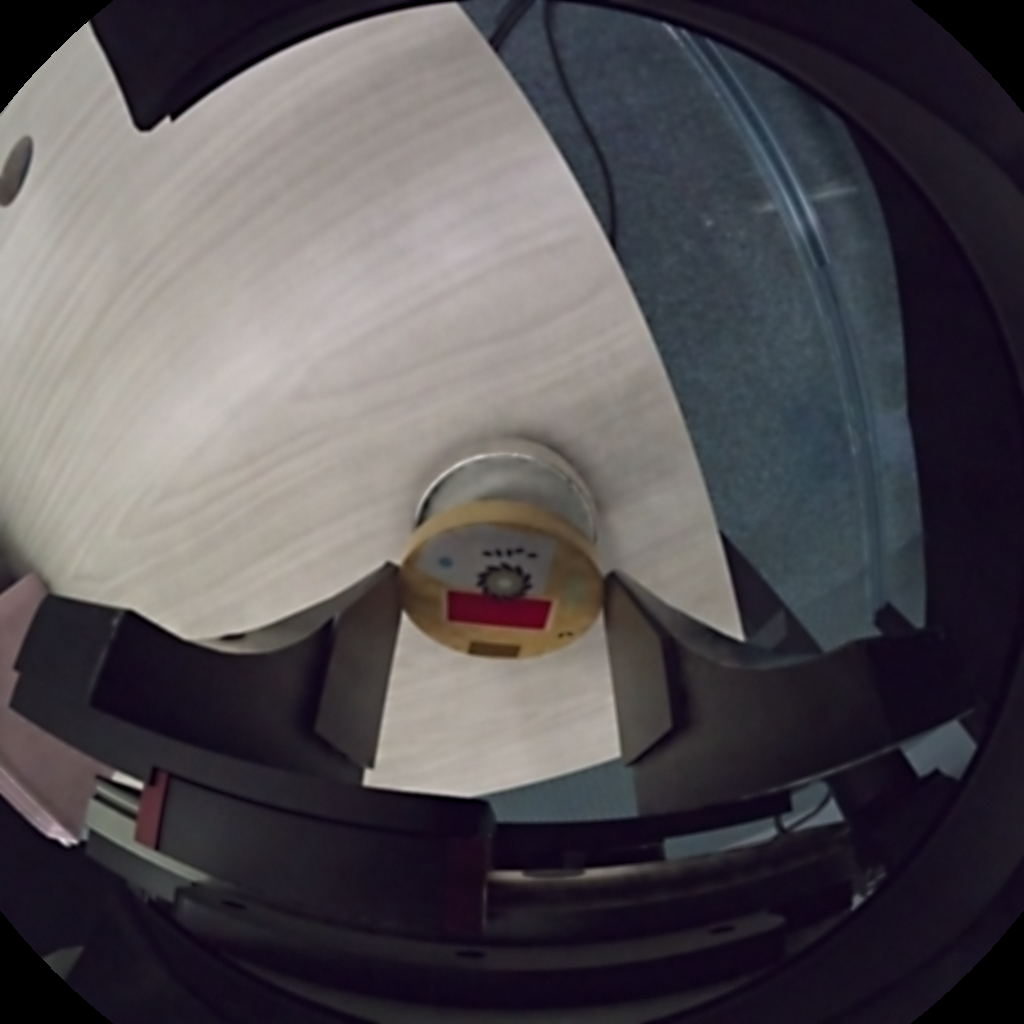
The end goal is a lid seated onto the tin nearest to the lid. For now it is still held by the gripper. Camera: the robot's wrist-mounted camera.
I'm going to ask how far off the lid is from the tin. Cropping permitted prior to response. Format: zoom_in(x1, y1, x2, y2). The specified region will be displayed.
zoom_in(230, 360, 650, 780)
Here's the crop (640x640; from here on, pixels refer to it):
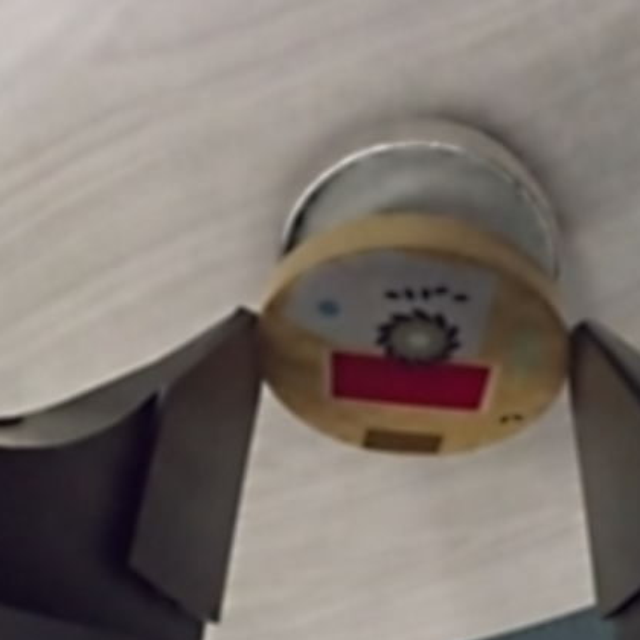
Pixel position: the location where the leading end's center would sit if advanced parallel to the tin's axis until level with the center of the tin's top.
[414, 314]
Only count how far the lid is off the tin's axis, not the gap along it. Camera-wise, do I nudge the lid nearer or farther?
nearer
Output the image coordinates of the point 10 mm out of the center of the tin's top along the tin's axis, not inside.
[416, 298]
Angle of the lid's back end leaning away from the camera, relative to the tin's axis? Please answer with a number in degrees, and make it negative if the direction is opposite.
14
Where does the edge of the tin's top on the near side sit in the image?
[423, 138]
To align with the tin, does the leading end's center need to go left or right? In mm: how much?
0.3 mm right
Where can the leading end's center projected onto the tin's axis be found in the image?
[416, 300]
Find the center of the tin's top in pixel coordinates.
[417, 277]
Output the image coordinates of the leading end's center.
[413, 338]
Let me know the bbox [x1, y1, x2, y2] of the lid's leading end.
[260, 213, 569, 429]
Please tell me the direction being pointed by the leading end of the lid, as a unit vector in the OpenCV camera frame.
[0.03, -0.61, 0.79]
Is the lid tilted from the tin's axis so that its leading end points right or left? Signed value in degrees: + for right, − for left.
1
